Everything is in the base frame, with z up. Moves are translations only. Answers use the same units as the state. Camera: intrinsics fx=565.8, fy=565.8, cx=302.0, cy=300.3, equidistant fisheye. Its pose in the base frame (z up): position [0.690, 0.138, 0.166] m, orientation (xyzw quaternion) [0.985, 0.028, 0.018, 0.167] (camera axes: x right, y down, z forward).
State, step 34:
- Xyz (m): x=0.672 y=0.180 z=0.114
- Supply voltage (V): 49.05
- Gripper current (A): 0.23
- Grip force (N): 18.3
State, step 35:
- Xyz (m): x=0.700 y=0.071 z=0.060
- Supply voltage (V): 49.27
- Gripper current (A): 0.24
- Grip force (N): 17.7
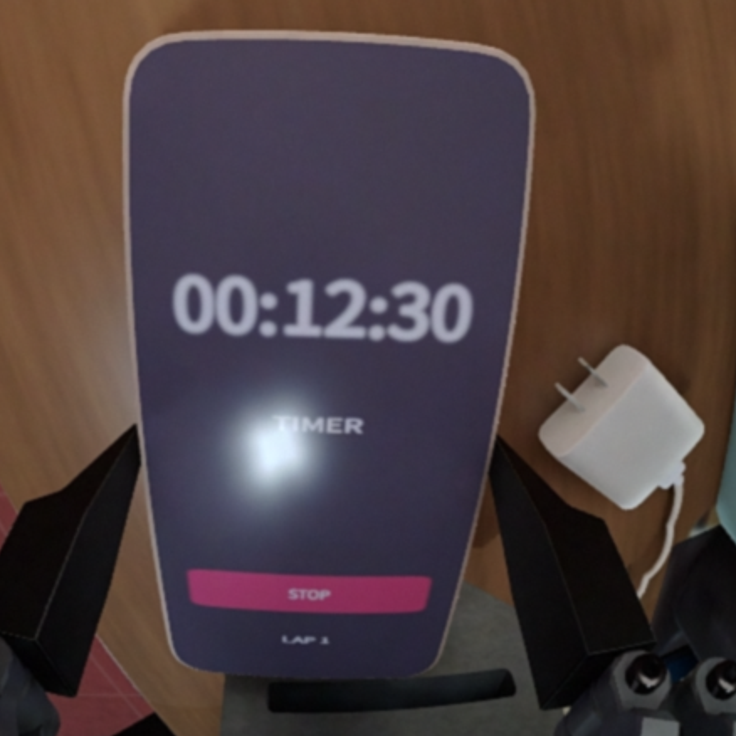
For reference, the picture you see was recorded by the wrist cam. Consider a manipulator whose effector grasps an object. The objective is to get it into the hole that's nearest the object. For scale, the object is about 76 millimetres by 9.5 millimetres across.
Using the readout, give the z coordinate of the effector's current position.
0.060 m
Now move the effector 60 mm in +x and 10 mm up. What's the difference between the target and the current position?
x=0.060 y=0.000 z=0.010
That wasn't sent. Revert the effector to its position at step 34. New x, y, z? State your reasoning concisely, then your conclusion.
Now at x=0.700 y=0.071 z=0.060
Move by x=-0.028 y=0.109 z=0.054
x: 0.700 - 0.028 = 0.672
y: 0.071 + 0.109 = 0.180
z: 0.060 + 0.054 = 0.114
So: x=0.672 y=0.180 z=0.114
